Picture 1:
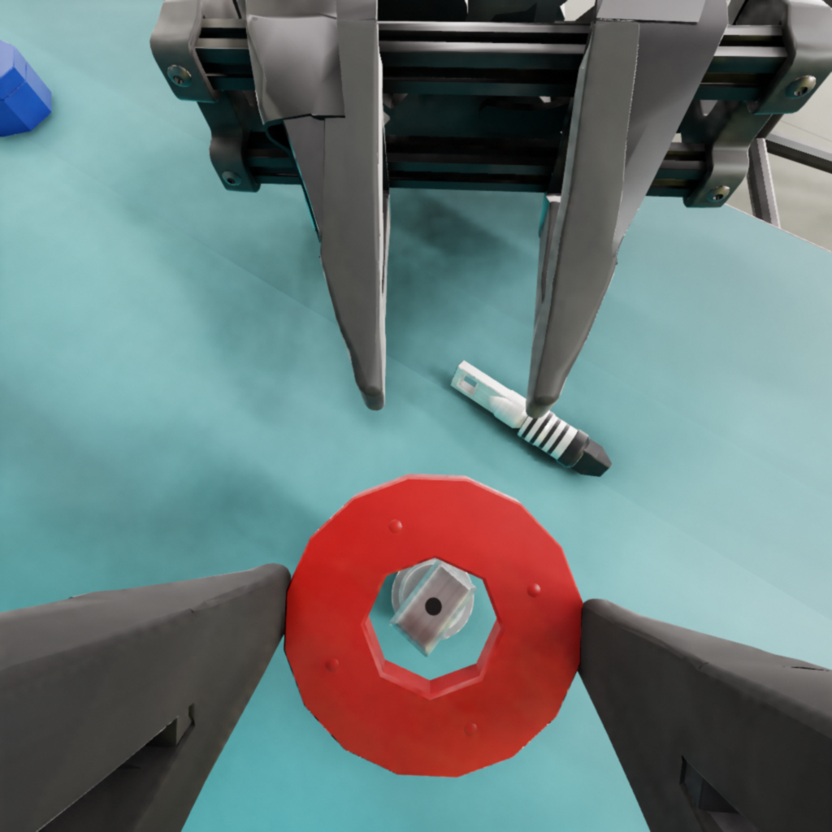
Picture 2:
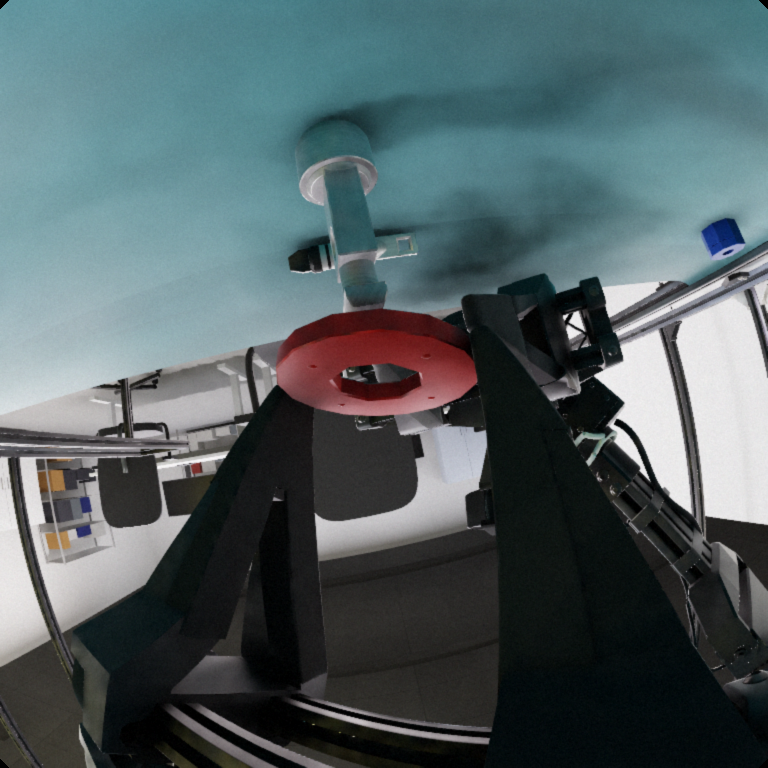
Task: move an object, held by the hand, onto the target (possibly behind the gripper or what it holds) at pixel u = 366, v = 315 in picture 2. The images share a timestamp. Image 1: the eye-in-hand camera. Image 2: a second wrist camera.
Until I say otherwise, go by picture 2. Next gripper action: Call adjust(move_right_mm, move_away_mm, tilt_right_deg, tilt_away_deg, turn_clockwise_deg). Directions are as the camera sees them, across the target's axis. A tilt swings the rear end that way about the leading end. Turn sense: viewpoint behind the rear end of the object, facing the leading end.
adjust(-0.1, 0.3, 10, 15, 0)
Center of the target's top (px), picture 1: [433, 606]
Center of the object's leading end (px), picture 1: [432, 613]
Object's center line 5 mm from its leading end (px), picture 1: [432, 628]
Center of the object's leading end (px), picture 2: [377, 364]
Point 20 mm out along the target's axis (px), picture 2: [384, 401]
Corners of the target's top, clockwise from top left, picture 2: [351, 306], [387, 301], [379, 322], [348, 327]
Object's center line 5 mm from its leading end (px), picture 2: [377, 385]
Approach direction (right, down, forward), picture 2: [-0.20, -0.97, 0.14]
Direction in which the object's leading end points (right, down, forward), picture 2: [-0.02, -0.92, 0.39]
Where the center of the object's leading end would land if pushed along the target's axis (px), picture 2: [367, 314]
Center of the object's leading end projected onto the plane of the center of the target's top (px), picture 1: [431, 607]
